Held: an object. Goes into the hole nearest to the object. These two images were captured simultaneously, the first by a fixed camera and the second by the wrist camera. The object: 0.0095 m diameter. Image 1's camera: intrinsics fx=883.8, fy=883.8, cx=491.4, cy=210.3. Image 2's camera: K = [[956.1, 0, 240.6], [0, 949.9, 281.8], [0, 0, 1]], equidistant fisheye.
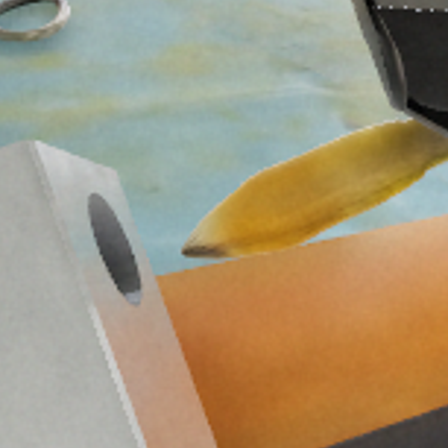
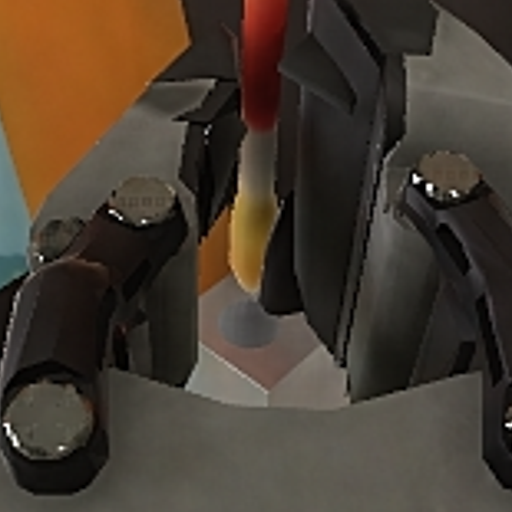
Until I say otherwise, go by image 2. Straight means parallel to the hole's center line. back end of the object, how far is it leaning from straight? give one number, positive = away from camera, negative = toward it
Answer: -6°

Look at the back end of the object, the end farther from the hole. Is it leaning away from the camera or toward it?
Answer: Toward it

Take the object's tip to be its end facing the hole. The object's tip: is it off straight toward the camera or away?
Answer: Away, by 6°.

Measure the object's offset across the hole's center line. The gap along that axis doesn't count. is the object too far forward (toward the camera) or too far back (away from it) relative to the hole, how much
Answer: too far back, 3 mm

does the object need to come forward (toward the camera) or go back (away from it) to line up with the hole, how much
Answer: forward, 3 mm

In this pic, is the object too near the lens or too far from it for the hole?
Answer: Too far
